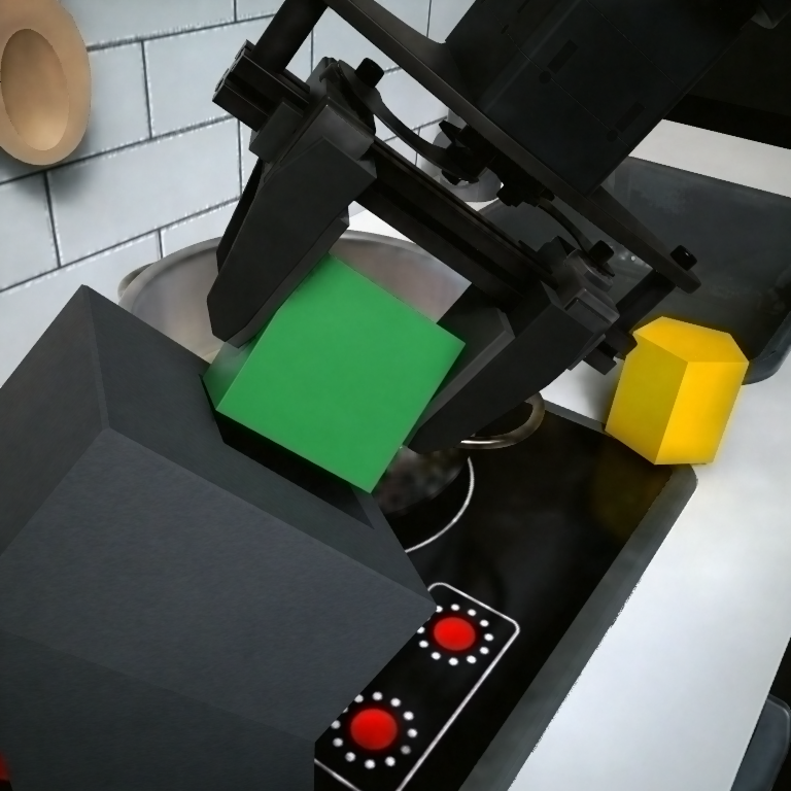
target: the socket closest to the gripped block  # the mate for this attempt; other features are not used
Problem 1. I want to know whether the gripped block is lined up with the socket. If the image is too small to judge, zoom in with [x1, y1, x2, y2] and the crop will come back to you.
[110, 210, 480, 580]
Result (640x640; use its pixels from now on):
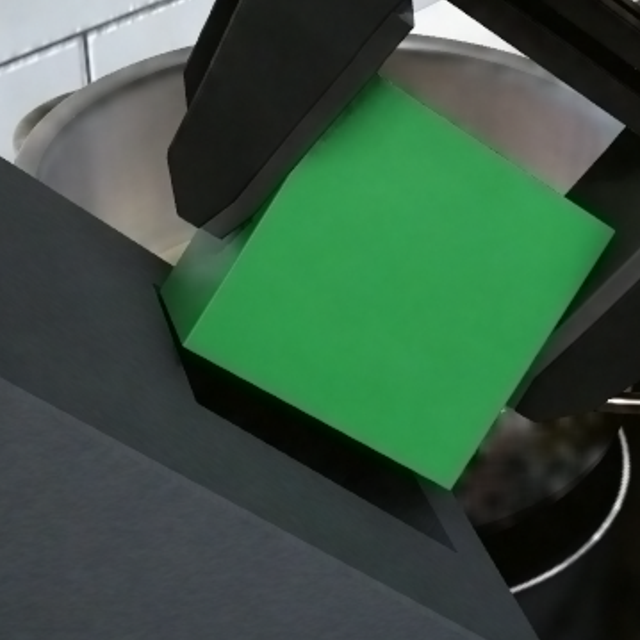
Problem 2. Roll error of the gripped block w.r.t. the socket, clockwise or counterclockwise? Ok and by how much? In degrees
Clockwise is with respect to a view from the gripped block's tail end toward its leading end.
Clockwise, 10°
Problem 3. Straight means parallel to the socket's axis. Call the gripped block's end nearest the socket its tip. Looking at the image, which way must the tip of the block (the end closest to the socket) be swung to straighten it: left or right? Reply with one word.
left
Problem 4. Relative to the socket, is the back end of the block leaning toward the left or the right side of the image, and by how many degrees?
Toward the left side, 8 degrees
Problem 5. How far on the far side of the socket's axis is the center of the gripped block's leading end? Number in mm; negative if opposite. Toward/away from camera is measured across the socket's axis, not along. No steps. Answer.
-4.5
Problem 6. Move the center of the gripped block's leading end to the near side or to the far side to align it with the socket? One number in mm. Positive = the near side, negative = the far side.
-4.5
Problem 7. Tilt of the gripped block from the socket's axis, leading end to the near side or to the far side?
Near side
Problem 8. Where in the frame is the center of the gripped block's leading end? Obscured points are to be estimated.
x=301, y=389
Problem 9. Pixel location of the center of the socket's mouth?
x=304, y=417
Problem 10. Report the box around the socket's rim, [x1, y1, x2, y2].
[151, 281, 458, 553]
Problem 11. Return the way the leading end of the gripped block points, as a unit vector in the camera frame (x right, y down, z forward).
[-0.54, 0.84, 0.06]
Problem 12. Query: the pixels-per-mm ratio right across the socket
7.9
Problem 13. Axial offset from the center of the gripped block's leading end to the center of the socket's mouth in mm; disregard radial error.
3.7 mm
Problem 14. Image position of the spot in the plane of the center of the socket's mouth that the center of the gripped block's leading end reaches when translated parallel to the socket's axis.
x=282, y=411
